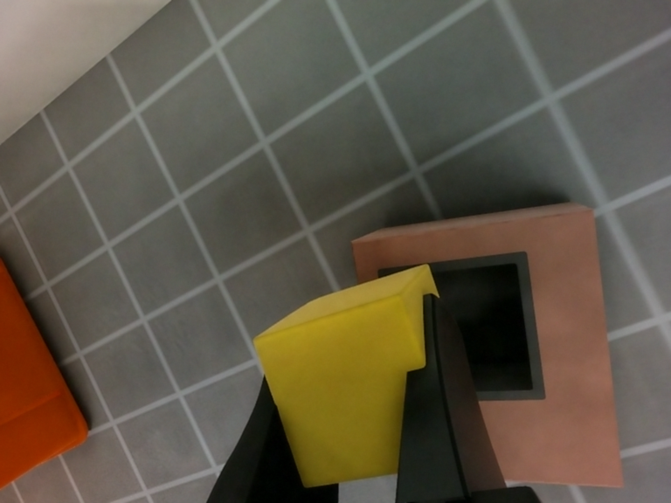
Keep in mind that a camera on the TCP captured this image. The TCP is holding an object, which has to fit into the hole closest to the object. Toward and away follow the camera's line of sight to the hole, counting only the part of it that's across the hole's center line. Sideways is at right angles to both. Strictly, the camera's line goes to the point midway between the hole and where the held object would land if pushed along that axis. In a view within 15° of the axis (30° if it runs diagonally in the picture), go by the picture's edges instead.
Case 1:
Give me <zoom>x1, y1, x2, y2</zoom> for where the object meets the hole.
<zoom>170, 93, 580, 503</zoom>
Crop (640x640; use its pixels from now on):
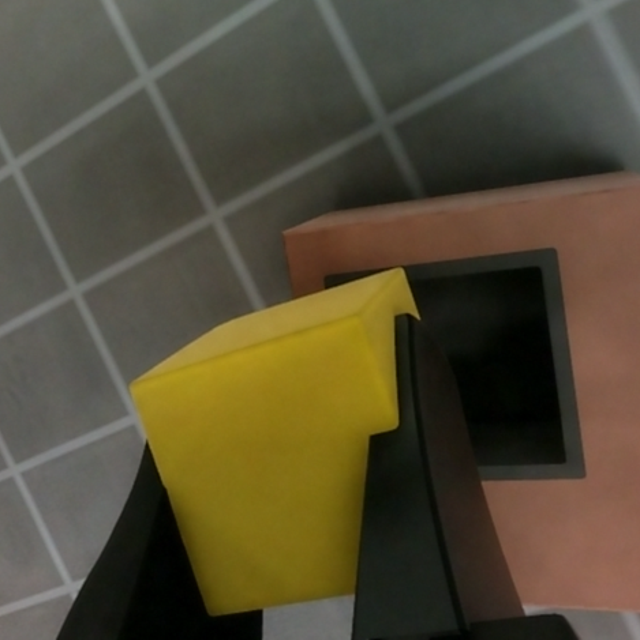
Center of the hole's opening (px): (448, 373)
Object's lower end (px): (340, 389)
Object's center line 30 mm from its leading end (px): (286, 462)
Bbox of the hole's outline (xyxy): [338, 265, 567, 468]
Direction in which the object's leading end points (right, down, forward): [0.35, -0.15, 0.93]
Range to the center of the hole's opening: 13.7 cm
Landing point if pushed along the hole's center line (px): (355, 368)
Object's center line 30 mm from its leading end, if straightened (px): (288, 463)
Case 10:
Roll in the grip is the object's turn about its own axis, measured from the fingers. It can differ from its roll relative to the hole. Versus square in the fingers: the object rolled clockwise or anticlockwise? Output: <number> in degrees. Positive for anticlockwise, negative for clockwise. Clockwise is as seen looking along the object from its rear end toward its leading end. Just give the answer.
0
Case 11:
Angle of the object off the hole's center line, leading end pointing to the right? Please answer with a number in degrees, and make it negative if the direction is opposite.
1
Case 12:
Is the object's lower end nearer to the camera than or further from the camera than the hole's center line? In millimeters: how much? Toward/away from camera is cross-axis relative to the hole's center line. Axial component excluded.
Further, 7.8 mm
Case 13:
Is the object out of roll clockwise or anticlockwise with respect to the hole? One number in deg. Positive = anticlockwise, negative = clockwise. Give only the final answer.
11
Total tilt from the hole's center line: 1°
